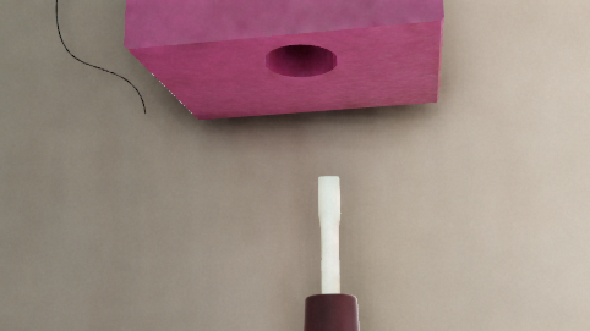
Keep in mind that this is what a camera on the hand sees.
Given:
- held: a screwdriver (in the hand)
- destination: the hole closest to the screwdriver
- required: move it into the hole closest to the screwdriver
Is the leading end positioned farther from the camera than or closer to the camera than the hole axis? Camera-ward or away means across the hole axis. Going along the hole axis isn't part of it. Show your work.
Leading end at x=328, y=176, hole at x=300, y=61
Gap along the axis ≈ 25.0 mm
Pushed straight in, it lands at x=325, y=51
Its miss has a component of 10.0 px closer to the camera
Scale that way ≈ 2.27 px/mm
Offset = 10.0 / 2.27 = 4.4 mm
Final answer: Closer

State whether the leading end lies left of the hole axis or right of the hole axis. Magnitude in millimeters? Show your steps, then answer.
Leading end at x=328, y=176, hole at x=300, y=61
Gap along the axis ≈ 25.0 mm
Pushed straight in, it lands at x=325, y=51
Its miss has a component of 25.1 px right
Scale that way ≈ 5.12 px/mm
Offset = 25.1 / 5.12 = 4.9 mm
Final answer: Right, 4.9 mm
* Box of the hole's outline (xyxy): [263, 44, 338, 77]
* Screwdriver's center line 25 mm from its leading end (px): x=331, y=313
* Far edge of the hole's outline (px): x=301, y=77
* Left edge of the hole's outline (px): x=263, y=62
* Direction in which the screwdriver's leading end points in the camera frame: [-0.02, -0.97, 0.23]
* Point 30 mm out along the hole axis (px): x=303, y=208
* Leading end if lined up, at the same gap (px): x=302, y=183
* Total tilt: 2°
